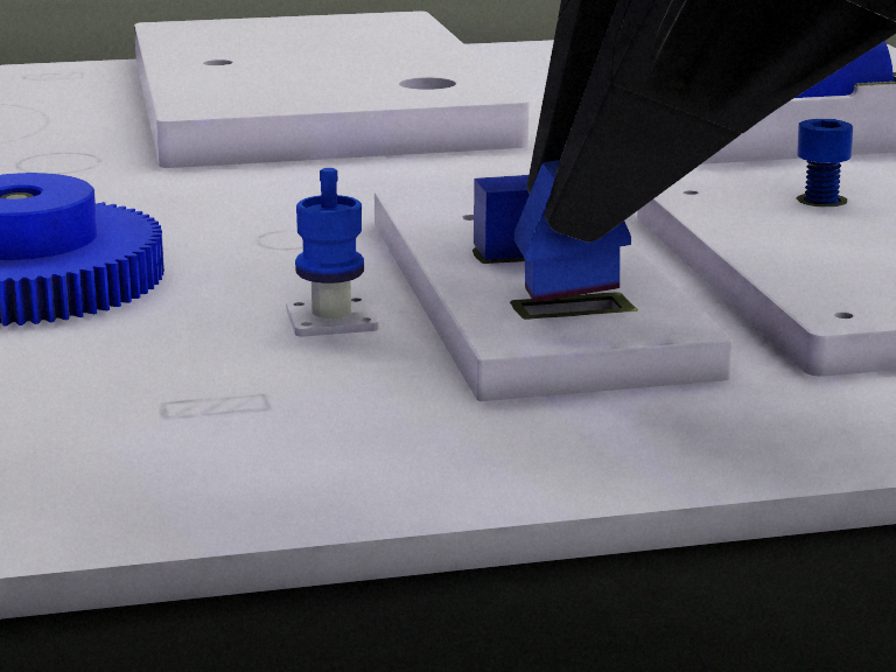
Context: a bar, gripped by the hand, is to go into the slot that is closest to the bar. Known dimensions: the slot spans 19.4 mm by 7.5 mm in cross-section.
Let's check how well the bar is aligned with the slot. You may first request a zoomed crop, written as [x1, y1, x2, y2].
[480, 190, 680, 390]
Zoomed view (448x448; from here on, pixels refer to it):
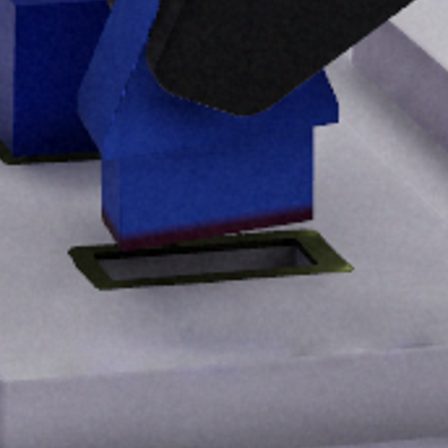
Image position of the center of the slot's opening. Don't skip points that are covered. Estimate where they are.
[205, 258]
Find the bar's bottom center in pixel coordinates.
[207, 219]
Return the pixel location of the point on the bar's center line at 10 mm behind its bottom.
[206, 119]
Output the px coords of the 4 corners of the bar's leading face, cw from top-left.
[100, 219], [290, 188], [314, 220], [121, 251]
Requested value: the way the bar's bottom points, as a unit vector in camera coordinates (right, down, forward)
[0.04, 0.86, 0.50]
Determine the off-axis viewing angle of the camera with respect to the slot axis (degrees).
70
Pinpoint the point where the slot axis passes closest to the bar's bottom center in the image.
[206, 213]
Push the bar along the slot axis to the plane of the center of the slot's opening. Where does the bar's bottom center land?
[205, 265]
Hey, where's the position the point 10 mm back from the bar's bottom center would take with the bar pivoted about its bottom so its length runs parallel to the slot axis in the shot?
[209, 112]
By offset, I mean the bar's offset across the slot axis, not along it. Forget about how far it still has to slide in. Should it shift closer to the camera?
No
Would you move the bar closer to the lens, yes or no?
No
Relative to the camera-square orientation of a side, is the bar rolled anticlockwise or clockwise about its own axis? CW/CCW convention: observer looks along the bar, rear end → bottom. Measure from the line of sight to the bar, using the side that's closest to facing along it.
anticlockwise
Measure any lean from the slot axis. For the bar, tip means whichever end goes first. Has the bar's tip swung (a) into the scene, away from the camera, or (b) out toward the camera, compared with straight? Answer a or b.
a
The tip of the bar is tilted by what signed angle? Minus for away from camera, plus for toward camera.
-9°
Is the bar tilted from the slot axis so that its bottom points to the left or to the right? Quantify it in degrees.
1° right
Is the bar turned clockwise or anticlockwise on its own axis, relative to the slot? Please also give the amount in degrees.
3° anticlockwise
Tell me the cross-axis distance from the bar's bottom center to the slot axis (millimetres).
1.8
